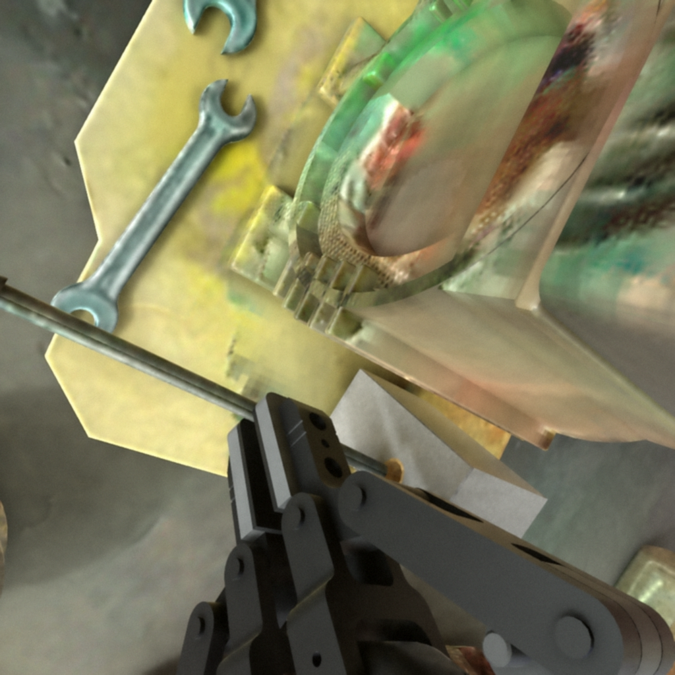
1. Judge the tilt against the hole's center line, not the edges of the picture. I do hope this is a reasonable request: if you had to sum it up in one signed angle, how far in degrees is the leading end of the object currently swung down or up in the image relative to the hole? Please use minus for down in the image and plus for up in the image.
-4°
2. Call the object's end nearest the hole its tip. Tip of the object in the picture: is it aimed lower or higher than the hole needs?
lower
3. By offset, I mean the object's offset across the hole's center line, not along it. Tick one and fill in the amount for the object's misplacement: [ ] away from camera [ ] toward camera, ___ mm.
Away from camera, 4.8 mm
